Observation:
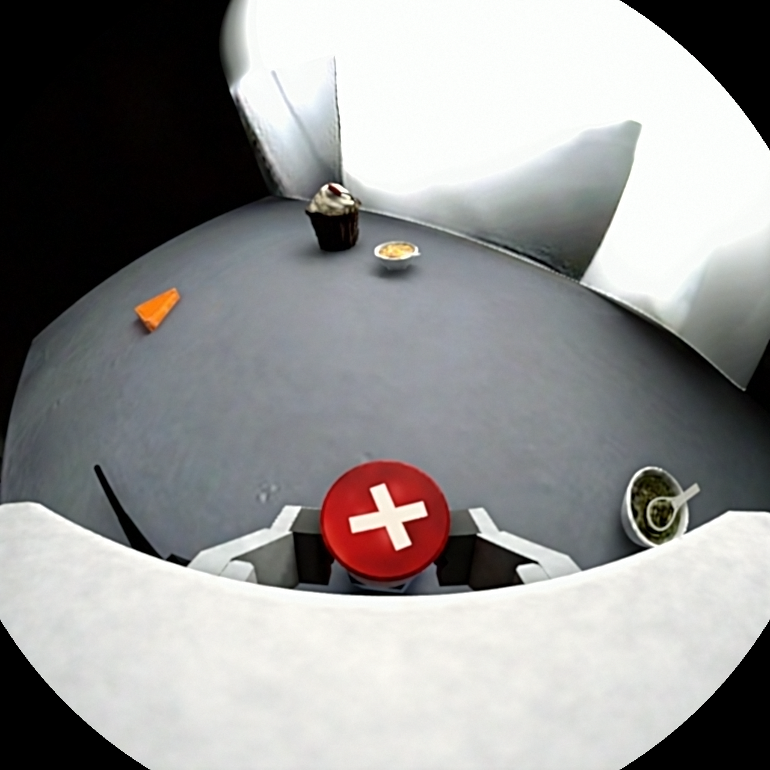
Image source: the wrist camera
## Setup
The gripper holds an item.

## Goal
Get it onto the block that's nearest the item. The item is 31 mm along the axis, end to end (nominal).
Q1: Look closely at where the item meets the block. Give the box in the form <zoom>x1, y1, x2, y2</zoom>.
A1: <zoom>290, 460, 480, 650</zoom>
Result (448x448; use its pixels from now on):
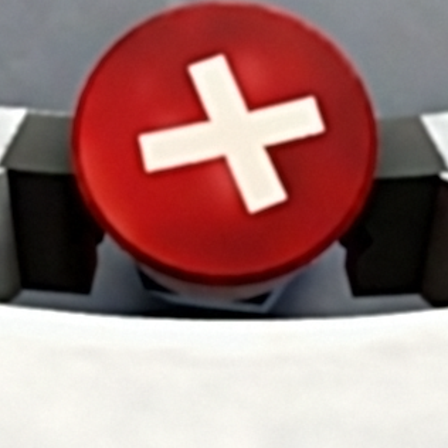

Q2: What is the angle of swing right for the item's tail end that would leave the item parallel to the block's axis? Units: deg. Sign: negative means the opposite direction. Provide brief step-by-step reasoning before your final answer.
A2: Leading end at (221, 193)
30 mm back along its center line: (225, 134)
If it were straight, that would be at (201, 132)
The difference has a component of 23.7 px right
At about 10.03 px/mm, that's 23.7 / 10.03 = 2.4 mm
Its tail end leans asin(2.4 / 30) = 5° that way, so its leading end points left
=> -5

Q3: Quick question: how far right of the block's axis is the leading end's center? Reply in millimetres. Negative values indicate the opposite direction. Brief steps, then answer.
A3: Leading end at (221, 193), block at (216, 202)
Gap along the axis ≈ 6.1 mm
Pushed straight on, it lands at (224, 201)
Its miss has a component of 7.7 px right
Scale that way ≈ 6.95 px/mm
Offset = 7.7 / 6.95 = 1.1 mm
=> 1.1
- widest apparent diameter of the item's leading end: 225 px
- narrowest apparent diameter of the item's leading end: 210 px
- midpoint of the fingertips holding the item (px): (222, 161)
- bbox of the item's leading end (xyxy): [109, 90, 333, 301]
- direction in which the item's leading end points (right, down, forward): [-0.02, 0.65, 0.76]
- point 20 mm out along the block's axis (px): (204, 171)
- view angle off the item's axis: 11°
